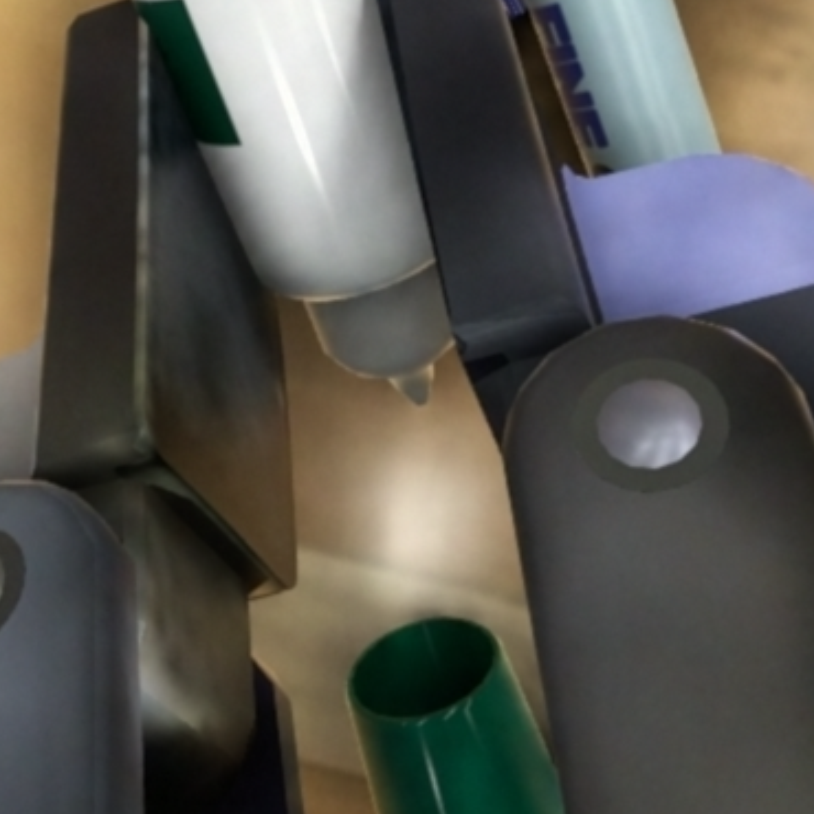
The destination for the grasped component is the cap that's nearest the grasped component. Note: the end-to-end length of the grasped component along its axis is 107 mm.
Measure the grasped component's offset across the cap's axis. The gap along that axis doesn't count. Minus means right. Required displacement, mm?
7.0 mm
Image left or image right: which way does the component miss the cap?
Image right
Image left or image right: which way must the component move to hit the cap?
Image left
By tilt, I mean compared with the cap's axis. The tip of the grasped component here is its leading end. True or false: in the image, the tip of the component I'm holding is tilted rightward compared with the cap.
True
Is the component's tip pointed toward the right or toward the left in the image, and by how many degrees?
Toward the right, 2°
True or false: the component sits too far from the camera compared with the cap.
False
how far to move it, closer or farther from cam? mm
farther, 6.8 mm
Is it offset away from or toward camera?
Toward
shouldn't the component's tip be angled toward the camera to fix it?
yes
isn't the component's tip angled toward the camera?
no
